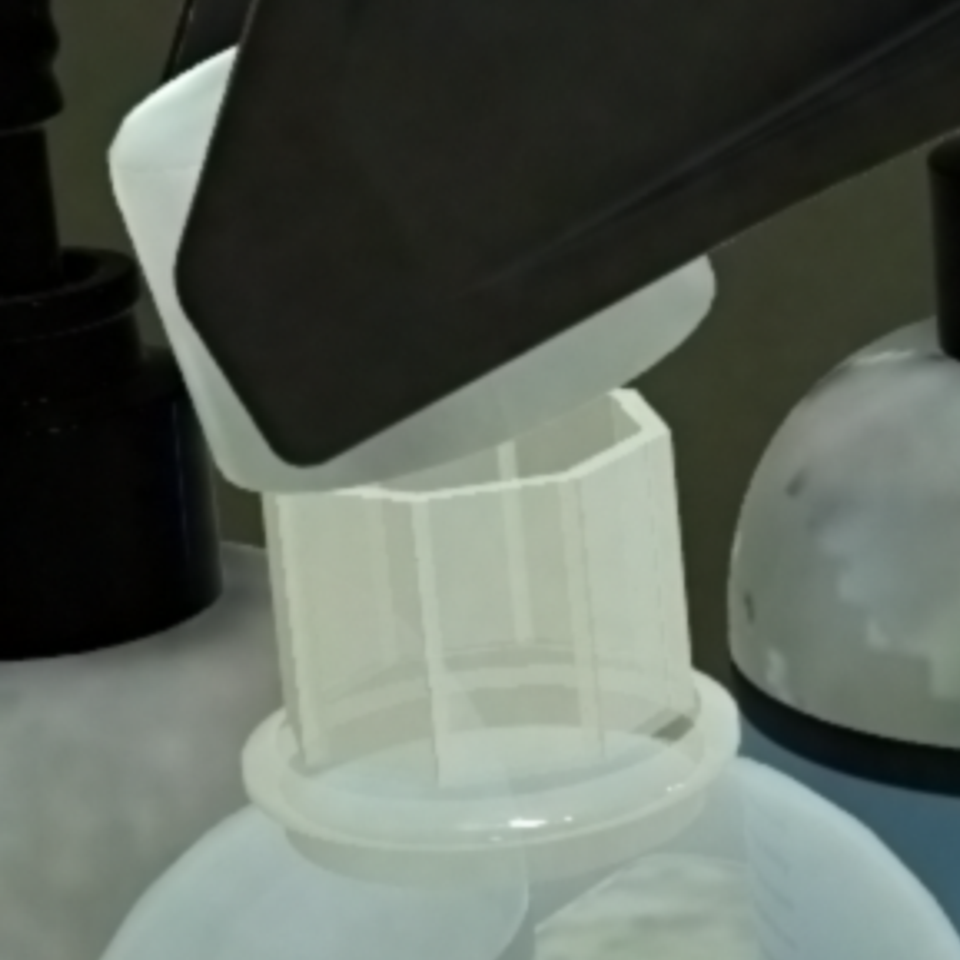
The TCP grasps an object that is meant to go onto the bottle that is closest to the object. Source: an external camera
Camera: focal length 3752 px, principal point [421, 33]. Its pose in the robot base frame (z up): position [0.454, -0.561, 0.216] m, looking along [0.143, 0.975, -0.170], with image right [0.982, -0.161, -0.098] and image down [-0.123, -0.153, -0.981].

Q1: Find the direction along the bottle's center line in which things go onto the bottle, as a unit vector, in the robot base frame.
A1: [0.00, 0.00, -1.00]
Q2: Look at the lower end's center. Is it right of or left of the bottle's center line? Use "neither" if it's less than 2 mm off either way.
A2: neither
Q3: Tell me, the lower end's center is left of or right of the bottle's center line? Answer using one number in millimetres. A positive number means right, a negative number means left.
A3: 1
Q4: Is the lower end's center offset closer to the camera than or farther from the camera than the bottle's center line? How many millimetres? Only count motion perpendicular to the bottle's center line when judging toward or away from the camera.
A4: 3 mm closer
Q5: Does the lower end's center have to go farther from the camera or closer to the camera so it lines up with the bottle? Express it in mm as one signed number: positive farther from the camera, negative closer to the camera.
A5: 3
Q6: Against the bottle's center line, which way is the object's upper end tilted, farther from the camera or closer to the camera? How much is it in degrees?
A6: 2° closer
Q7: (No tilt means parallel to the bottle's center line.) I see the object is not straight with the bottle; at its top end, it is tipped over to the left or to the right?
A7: It is tipped to the left.
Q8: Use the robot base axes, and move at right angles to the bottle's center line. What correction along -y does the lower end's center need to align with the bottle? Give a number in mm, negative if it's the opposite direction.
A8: -3
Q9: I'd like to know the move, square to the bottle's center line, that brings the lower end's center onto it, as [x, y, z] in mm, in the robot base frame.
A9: [-0.4, 2.7, 0.0]
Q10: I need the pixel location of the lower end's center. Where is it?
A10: [467, 372]
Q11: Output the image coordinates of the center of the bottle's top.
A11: [459, 436]
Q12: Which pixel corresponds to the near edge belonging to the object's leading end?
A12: [478, 455]
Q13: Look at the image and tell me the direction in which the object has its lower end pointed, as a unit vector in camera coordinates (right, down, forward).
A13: [0.35, 0.92, 0.20]
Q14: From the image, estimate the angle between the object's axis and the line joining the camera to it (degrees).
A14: 73
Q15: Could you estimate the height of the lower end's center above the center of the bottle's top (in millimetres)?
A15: 4
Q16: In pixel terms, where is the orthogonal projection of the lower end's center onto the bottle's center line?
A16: [452, 362]
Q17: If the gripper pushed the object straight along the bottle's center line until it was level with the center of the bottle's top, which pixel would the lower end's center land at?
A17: [474, 448]
